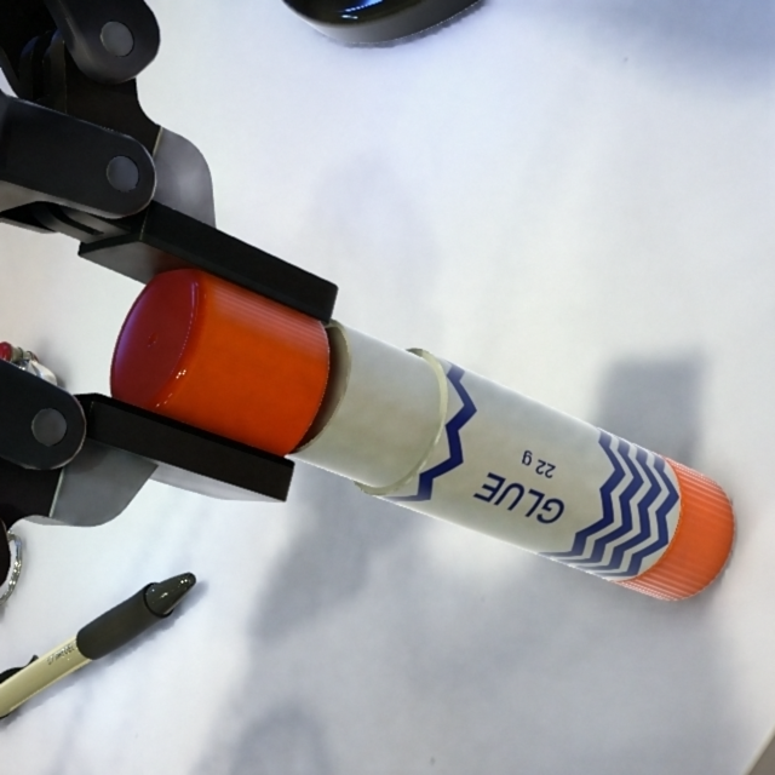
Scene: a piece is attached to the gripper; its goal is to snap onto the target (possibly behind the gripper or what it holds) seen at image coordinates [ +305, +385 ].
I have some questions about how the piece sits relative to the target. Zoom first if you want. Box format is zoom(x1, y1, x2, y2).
zoom(50, 190, 420, 560)
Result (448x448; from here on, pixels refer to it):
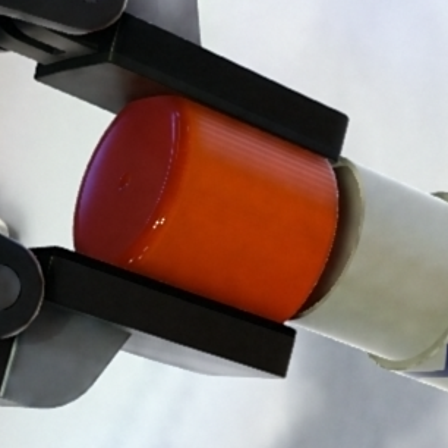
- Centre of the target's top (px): [309, 236]
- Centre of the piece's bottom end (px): [276, 242]
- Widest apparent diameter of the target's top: 172 px
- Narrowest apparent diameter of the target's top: 93 px
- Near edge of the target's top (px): [355, 254]
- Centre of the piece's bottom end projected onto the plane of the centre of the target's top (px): [288, 247]
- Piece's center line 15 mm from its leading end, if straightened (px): [185, 206]
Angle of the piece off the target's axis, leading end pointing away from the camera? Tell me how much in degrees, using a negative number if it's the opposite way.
0
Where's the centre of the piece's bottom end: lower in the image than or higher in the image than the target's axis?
Lower
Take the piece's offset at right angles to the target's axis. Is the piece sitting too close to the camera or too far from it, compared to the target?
Too far
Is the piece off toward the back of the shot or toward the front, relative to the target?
Toward the back
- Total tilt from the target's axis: 0°
